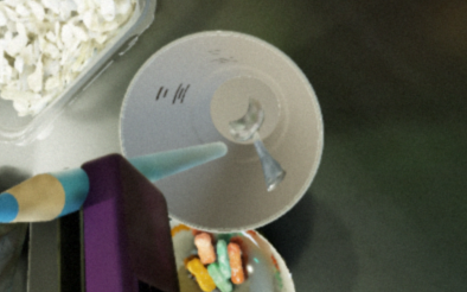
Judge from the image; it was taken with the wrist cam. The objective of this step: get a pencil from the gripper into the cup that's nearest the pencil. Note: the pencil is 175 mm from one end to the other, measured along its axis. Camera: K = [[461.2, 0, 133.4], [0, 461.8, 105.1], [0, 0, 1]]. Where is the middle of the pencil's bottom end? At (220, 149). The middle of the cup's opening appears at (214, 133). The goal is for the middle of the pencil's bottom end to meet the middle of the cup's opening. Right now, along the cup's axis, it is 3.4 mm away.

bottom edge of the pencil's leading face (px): (220, 156)
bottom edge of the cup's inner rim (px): (213, 229)
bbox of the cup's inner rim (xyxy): [122, 35, 319, 229]
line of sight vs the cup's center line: 11 degrees
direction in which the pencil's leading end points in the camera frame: [0.34, 0.04, 0.94]
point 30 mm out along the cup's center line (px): (203, 141)
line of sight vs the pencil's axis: 9 degrees
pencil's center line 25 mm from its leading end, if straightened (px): (212, 158)
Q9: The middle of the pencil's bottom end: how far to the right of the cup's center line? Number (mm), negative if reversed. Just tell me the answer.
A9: 3
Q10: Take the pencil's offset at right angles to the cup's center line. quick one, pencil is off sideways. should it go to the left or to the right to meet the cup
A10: to the left
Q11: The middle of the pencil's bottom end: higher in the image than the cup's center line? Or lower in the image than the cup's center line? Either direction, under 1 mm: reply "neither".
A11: lower
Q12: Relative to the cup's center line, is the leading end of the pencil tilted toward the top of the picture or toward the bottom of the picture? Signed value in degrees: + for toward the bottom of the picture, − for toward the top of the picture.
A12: 6
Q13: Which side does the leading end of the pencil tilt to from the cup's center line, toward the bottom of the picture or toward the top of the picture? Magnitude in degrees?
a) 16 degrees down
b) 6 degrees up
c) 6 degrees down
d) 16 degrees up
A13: c
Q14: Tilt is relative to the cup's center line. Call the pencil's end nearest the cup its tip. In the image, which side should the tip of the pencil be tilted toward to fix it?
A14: Left
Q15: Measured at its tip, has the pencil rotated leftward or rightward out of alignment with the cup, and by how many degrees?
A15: Rightward, 2°
